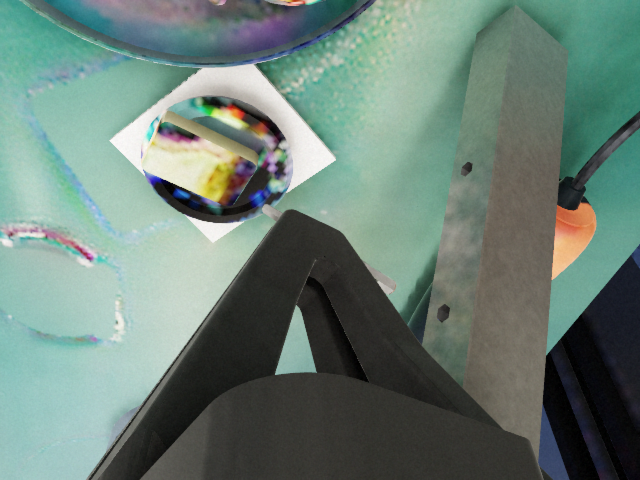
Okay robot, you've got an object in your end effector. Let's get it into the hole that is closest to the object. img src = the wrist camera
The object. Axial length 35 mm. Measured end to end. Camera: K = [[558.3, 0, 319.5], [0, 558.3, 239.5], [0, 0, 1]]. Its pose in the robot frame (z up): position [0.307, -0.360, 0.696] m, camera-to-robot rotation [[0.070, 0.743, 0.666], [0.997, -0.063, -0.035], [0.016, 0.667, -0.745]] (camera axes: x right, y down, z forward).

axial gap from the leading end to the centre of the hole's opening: 17 mm

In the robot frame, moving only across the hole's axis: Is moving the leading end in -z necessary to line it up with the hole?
yes

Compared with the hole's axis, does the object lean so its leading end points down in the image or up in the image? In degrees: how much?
down, 4°
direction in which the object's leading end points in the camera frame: [0.81, 0.51, 0.28]
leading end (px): (393, 288)
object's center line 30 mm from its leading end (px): (283, 219)

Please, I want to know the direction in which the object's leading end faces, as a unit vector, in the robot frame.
[0.62, 0.77, 0.14]
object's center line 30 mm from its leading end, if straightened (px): (282, 231)
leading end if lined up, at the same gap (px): (388, 285)

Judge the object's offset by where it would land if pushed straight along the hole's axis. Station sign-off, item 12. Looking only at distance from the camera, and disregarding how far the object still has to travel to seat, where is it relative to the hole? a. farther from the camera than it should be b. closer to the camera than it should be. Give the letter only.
b

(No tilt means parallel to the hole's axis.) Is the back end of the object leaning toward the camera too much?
No

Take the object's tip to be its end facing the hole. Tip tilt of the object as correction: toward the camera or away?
As correction, the tip should be tilted 7° away from the camera.
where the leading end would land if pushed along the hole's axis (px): (448, 316)
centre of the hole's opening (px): (443, 313)

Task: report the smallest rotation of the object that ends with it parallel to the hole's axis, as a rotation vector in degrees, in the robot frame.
[-6, 5, -1]
